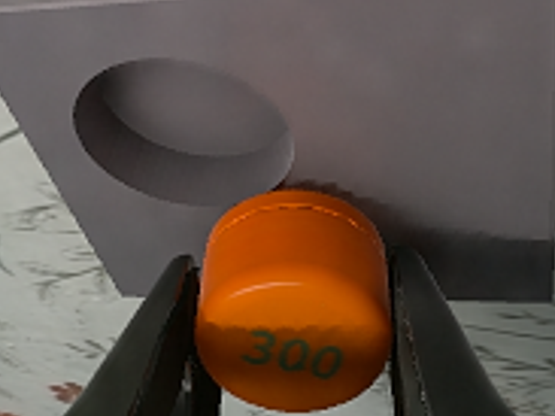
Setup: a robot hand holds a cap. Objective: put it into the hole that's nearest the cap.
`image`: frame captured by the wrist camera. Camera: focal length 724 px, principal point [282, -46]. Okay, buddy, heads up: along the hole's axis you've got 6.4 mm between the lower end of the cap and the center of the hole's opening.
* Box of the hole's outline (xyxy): [73, 58, 293, 206]

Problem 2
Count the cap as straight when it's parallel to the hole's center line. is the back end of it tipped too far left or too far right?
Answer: right

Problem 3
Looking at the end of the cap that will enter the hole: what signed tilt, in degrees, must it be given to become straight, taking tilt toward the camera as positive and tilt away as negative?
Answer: 14.2°

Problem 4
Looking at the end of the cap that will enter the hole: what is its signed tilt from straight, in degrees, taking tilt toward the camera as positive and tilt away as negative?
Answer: -14.2°

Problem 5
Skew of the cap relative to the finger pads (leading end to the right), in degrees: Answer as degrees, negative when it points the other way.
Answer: 0.1
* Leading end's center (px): [295, 259]
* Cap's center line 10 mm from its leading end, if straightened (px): [288, 318]
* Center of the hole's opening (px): [182, 139]
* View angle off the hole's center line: 53.0°
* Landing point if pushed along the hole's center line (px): [299, 225]

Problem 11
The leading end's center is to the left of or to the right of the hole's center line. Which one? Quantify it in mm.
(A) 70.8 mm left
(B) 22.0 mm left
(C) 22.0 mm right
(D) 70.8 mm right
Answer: C

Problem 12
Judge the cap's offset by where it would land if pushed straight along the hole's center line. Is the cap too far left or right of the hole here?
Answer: right
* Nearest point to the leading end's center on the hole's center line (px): [173, 171]
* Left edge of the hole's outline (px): [73, 117]
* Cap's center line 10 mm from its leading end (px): [294, 309]

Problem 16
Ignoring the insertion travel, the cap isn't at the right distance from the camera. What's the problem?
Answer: It's too far from the camera.
